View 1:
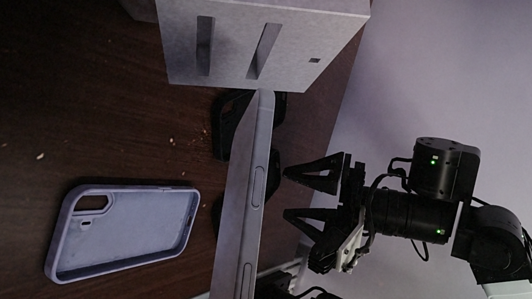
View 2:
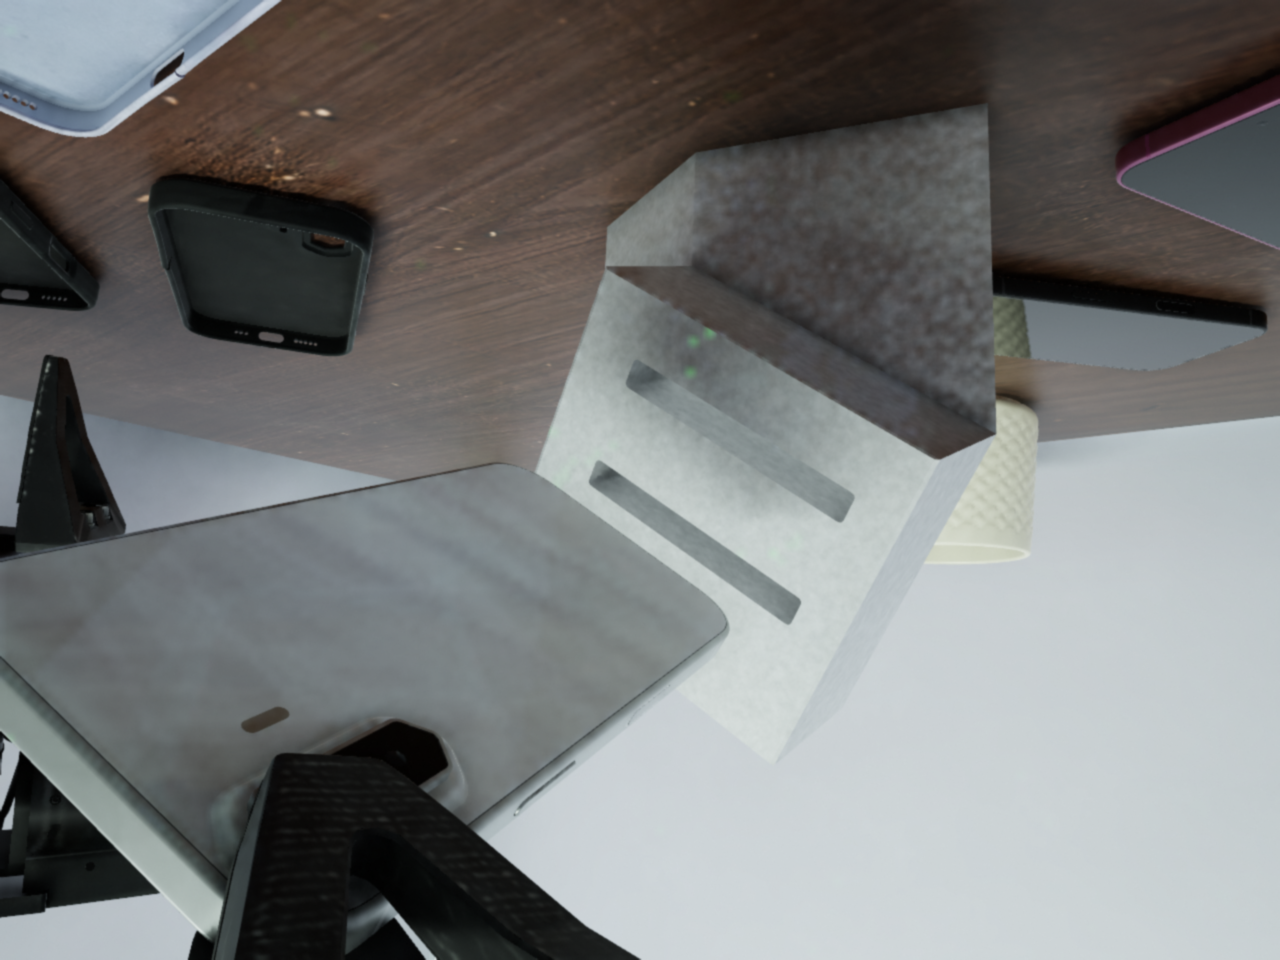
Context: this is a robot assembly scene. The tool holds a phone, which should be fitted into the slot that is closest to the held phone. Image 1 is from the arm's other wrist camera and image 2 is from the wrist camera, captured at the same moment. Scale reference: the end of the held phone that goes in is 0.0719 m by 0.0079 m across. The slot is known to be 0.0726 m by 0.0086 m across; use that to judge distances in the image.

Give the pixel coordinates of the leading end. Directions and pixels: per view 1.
[252, 110]

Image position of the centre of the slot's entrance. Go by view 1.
[260, 56]

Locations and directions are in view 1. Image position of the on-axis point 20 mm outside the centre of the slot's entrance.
[260, 89]

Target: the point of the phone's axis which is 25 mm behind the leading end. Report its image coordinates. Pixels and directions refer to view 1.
[246, 152]

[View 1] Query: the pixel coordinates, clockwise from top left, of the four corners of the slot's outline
[265, 22], [283, 24], [257, 79], [244, 79]

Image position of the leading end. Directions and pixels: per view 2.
[618, 547]

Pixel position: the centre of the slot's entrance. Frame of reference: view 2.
[688, 538]

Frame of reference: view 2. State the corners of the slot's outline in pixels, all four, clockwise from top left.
[597, 458], [802, 600], [789, 626], [587, 483]

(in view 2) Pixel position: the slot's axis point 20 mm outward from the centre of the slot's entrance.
[646, 555]

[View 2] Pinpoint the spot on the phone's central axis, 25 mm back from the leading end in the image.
[571, 567]

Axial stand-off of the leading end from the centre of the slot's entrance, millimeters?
32.4 mm

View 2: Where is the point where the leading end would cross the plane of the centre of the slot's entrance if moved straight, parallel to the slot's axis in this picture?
[689, 520]

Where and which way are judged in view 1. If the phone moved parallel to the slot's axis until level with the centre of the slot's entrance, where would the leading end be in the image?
[252, 56]

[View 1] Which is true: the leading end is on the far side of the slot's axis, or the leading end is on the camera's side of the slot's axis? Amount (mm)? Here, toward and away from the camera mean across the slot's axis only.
1.1 mm to the far side

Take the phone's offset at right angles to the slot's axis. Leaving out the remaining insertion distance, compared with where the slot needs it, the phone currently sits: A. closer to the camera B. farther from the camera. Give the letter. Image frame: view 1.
B

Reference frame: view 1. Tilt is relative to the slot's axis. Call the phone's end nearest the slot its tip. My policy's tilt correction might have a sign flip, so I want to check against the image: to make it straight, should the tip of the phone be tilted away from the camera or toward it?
The tip should be tilted toward the camera.

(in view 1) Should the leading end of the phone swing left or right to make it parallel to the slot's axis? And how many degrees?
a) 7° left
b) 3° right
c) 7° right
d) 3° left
a

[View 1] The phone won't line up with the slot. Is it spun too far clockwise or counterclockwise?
It's spun 4° too far clockwise.

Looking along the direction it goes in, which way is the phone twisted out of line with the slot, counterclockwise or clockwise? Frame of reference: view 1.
It's twisted 4° clockwise out of line.
